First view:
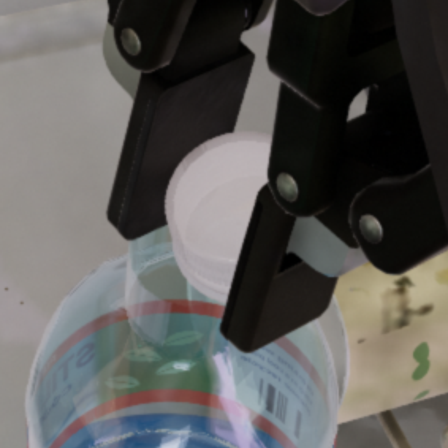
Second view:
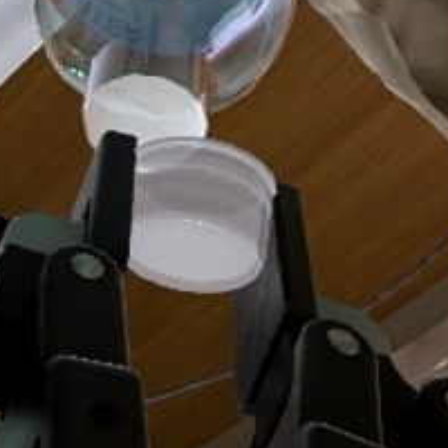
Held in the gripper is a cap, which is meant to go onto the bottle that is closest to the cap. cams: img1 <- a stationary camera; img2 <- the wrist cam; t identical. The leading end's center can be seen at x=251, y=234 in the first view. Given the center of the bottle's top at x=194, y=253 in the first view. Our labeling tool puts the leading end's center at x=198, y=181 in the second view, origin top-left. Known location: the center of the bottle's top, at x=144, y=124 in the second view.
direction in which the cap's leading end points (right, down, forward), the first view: [0.22, 0.42, 0.88]
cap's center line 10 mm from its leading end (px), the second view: x=191, y=231
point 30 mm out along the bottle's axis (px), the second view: x=126, y=244

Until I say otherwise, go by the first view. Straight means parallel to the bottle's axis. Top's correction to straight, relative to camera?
10.7° away from the camera.

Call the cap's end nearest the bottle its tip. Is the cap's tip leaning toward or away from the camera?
It's leaning away from the camera.
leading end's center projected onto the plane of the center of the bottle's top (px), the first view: x=246, y=281
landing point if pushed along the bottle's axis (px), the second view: x=203, y=128
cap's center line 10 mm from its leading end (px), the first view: x=243, y=208
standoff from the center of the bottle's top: 14.1 mm

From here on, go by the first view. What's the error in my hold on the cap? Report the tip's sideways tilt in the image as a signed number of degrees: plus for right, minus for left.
10.4°

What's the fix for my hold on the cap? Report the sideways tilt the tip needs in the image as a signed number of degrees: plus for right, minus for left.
-10.4°

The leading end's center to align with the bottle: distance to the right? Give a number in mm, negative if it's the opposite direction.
-10.0

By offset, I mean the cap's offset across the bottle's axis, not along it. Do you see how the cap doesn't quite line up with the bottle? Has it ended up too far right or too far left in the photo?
It's ended up too far right.

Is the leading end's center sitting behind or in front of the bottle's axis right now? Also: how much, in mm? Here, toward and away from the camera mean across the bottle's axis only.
5.4 mm in front

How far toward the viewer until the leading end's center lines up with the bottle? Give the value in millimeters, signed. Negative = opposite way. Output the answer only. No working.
-5.4

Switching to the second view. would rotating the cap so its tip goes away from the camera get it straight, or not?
yes

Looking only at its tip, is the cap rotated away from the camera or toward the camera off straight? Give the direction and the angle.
Toward the camera, 14.6°
